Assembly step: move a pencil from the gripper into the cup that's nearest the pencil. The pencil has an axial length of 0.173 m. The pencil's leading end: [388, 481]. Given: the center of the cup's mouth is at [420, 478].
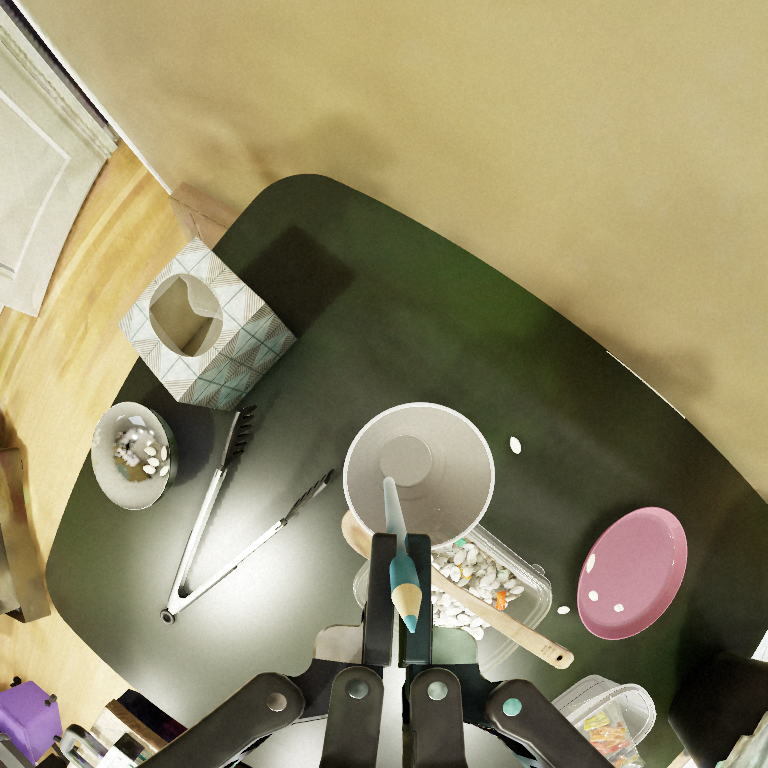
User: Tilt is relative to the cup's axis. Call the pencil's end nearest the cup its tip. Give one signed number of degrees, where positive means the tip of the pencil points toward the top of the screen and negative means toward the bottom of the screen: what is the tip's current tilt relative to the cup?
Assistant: 2.5

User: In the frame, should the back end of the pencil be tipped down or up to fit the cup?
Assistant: up

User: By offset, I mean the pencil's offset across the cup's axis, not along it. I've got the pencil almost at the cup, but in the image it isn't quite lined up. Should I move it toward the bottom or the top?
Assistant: top

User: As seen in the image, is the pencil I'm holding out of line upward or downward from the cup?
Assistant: downward

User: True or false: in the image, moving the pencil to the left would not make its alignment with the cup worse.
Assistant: False

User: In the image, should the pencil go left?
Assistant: No

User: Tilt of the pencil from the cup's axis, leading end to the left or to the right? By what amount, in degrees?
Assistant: 0.9 degrees left

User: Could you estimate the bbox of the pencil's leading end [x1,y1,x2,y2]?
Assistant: [383, 476, 394, 486]

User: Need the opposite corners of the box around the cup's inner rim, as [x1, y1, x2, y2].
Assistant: [347, 406, 491, 548]

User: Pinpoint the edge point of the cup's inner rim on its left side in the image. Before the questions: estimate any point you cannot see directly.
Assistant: [346, 478]

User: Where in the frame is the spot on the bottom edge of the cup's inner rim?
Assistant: [419, 549]

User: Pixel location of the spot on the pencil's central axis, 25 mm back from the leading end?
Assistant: [389, 489]

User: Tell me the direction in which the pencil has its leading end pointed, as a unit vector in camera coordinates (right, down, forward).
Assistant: [-0.01, 0.09, 1.00]

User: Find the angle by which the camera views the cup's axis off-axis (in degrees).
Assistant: 8.6

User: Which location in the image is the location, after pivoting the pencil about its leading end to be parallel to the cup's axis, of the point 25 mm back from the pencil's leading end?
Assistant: [389, 487]

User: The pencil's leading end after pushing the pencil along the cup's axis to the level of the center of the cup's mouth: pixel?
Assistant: [388, 481]

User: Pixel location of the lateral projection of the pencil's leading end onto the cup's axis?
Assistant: [420, 479]

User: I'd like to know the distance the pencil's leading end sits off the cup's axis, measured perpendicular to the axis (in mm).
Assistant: 20.2
